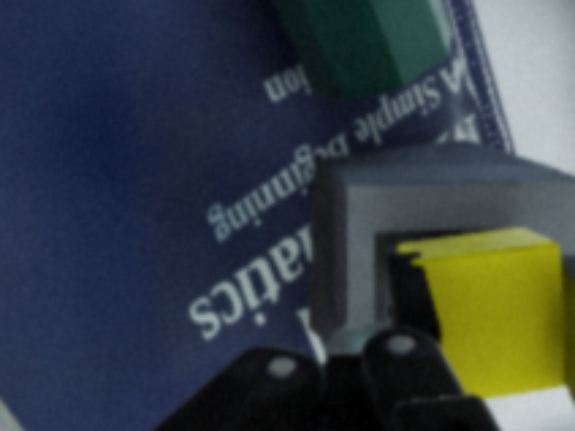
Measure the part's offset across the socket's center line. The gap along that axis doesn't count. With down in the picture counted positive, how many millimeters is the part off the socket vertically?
-3 mm
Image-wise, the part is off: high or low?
High
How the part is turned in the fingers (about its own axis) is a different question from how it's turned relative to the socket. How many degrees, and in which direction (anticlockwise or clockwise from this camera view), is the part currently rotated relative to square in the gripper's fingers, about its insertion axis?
7°, anticlockwise
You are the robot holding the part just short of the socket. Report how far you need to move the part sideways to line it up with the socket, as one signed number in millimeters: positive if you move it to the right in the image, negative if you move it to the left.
-4 mm
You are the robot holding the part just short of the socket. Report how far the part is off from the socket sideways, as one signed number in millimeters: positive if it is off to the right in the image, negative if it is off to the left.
+4 mm
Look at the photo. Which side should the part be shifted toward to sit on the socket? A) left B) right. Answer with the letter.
A
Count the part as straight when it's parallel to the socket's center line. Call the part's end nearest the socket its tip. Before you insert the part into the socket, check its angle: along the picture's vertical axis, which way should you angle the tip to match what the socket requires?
Up
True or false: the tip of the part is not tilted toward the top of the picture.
True
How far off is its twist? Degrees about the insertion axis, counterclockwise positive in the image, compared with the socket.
+7
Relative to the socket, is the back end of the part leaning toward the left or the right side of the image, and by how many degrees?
Toward the left side, 5 degrees
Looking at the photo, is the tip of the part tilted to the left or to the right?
To the right.
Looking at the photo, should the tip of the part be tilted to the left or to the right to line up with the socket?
To the left.
